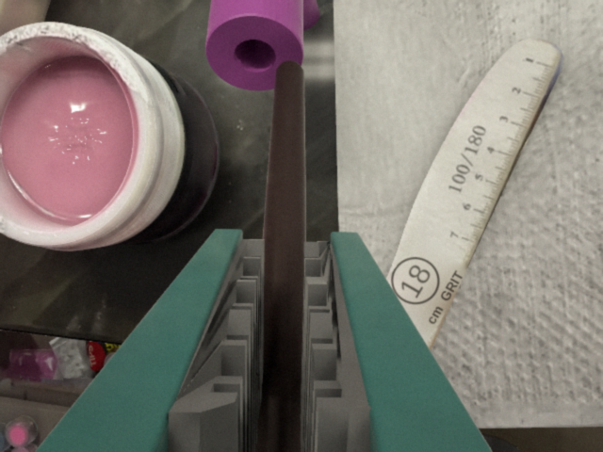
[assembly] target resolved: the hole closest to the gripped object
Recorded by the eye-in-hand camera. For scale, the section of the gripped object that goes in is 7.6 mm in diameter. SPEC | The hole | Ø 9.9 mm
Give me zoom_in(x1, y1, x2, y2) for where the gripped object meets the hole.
zoom_in(190, 0, 360, 170)
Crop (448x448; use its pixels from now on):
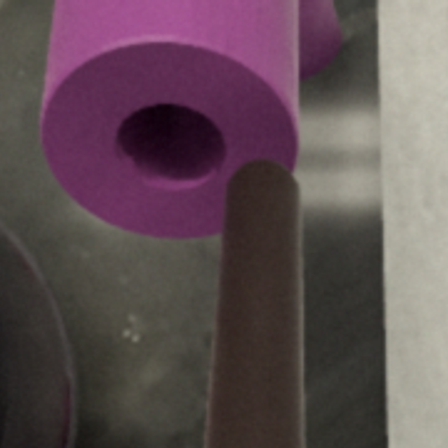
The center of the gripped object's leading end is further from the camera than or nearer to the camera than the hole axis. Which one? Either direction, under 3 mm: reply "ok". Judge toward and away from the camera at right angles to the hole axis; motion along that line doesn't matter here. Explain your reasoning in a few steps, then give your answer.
Leading end at (263, 177), hole at (170, 148)
Gap along the axis ≈ 5.7 mm
Pushed straight in, it lands at (263, 132)
Its miss has a component of 21.2 px nearer to the camera
Scale that way ≈ 8.69 px/mm
Offset = 21.2 / 8.69 = 2.4 mm
Answer: ok
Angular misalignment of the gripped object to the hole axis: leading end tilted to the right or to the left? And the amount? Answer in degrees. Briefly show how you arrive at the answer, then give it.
Leading end at (263, 177)
20 mm back along its center line: (257, 358)
If it were straight, that would be at (262, 358)
The difference has a component of 5.2 px to the left
At about 12.58 px/mm, that's 5.2 / 12.58 = 0.4 mm
Its tail end leans asin(0.4 / 20) = 1° that way, so its leading end points to the right
Answer: Right, 1°
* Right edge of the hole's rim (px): (226, 151)
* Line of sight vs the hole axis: 43°
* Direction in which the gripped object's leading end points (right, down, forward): [0.01, -0.87, 0.49]
